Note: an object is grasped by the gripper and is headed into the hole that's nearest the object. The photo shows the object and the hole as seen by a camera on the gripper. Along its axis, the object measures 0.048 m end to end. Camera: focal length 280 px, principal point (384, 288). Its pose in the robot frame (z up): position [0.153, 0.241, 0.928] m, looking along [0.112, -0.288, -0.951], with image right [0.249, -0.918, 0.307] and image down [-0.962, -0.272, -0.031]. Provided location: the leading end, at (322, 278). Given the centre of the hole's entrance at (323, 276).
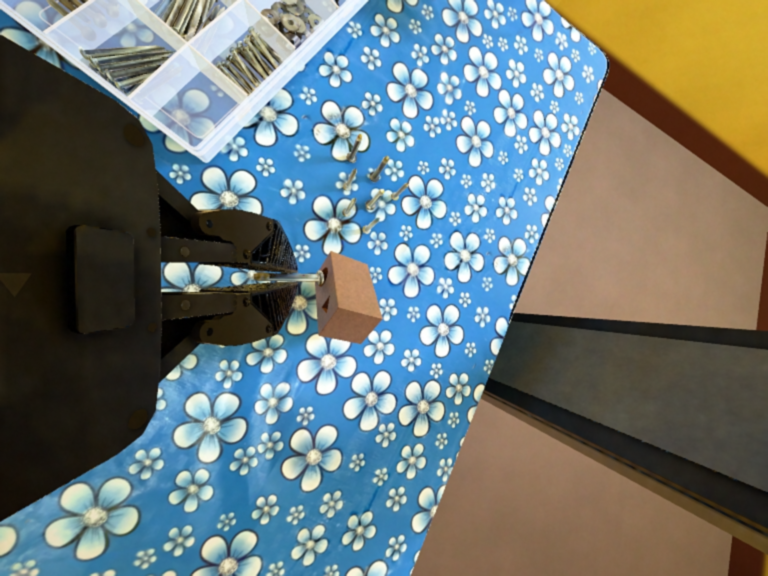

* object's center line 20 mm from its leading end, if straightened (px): (296, 270)
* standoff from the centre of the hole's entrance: 3.0 mm
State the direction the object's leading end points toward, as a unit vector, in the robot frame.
[0.27, -0.92, -0.27]
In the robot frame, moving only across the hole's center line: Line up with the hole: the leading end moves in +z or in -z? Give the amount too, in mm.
Unclear from this view: probably between 14.0 mm -z and 3.0 mm -z. I'd look again from closer, or from another side.
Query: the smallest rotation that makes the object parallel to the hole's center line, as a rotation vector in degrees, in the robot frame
[-2, 4, -15]
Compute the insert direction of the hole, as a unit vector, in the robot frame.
[0.00, -0.97, -0.25]
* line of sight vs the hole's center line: 71°
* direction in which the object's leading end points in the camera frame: [0.83, 0.00, 0.55]
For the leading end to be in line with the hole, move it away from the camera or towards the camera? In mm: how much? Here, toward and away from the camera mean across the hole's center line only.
Unclear from this view: probably between 5.0 mm away and 15.0 mm away. A closer look or another angle would help.
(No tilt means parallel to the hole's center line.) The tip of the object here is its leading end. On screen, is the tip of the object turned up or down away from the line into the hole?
up
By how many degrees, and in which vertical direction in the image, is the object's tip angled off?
15° up
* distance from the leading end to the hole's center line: 8.4 mm
